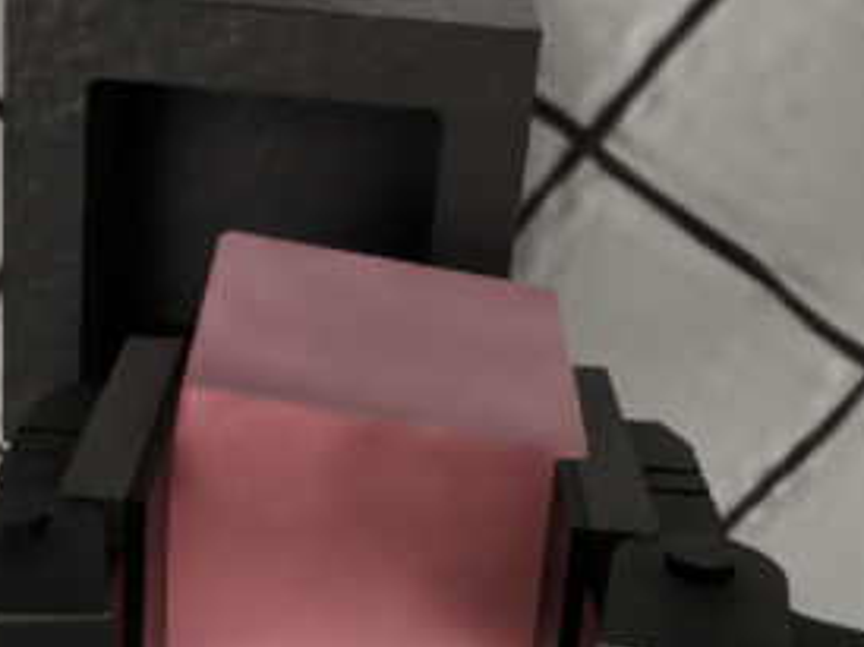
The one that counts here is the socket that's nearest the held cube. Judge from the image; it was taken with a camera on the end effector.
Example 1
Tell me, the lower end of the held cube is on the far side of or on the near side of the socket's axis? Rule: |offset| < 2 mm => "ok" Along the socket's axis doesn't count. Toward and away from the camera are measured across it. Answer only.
far side
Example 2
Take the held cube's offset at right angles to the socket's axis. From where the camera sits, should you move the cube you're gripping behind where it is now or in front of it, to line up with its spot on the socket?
In front
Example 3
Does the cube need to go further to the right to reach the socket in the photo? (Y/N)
N
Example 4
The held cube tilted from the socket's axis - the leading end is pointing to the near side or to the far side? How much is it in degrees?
near side, 1.7°
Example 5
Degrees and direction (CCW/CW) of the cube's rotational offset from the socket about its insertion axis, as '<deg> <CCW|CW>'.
5.4 CW
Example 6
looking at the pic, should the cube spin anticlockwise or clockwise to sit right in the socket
anticlockwise
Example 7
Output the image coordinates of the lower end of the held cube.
x=362, y=401
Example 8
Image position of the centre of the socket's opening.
x=256, y=255
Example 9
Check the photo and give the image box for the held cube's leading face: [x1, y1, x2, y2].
[175, 225, 561, 562]
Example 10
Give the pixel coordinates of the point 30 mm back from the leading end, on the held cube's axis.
x=353, y=572
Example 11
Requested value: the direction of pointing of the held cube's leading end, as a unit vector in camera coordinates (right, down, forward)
[0.00, -0.42, 0.91]
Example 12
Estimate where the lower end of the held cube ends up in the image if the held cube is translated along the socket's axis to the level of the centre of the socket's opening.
x=364, y=345
